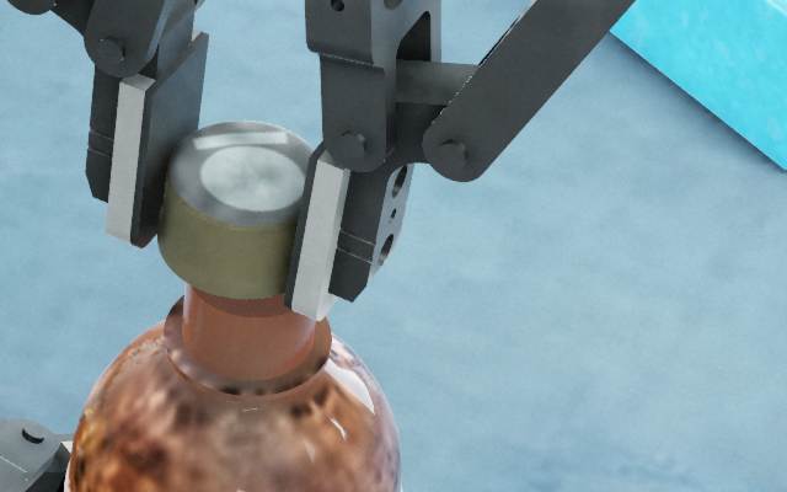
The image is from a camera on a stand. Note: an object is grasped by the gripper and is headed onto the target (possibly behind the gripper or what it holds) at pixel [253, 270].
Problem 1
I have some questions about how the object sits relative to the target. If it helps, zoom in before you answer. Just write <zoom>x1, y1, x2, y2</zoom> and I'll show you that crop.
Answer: <zoom>120, 90, 390, 360</zoom>
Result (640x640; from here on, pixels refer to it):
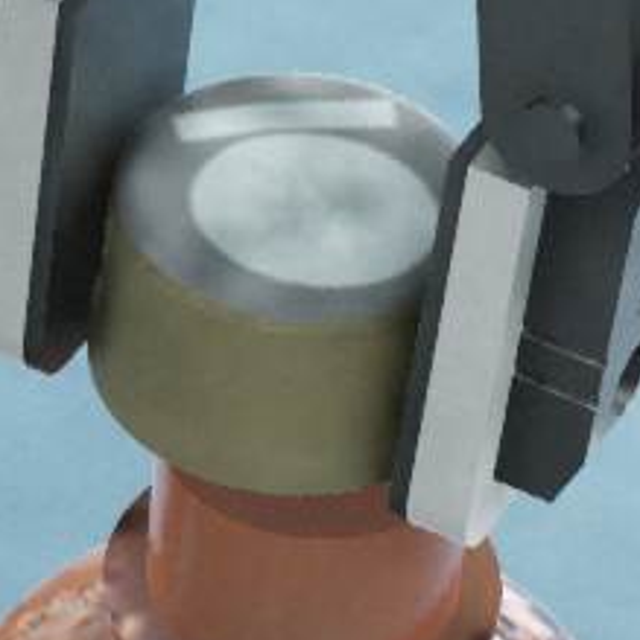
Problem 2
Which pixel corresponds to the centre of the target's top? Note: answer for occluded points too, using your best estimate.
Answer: (316, 427)
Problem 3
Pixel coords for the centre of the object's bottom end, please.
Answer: (284, 359)
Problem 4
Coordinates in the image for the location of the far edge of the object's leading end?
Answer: (295, 228)
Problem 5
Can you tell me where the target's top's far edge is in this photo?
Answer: (324, 318)
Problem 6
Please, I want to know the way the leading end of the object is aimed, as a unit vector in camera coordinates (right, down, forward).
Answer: [-0.11, 0.73, 0.68]
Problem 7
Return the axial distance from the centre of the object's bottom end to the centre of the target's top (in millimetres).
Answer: 5.9
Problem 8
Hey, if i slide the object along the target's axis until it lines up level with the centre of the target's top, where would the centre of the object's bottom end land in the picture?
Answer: (280, 414)
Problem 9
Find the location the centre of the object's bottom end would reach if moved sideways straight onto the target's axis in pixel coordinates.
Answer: (320, 372)
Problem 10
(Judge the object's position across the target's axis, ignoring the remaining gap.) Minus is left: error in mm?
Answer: -2.8 mm
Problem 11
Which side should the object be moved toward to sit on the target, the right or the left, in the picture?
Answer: right
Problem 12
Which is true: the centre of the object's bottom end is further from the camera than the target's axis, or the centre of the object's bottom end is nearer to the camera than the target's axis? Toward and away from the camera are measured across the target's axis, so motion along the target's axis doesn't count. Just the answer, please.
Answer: further
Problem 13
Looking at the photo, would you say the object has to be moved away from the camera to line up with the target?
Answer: No
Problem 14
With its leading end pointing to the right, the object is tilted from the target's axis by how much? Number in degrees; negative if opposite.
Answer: -1
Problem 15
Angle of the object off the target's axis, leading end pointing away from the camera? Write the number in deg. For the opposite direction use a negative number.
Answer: 0
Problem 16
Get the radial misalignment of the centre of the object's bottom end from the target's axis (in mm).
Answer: 3.1
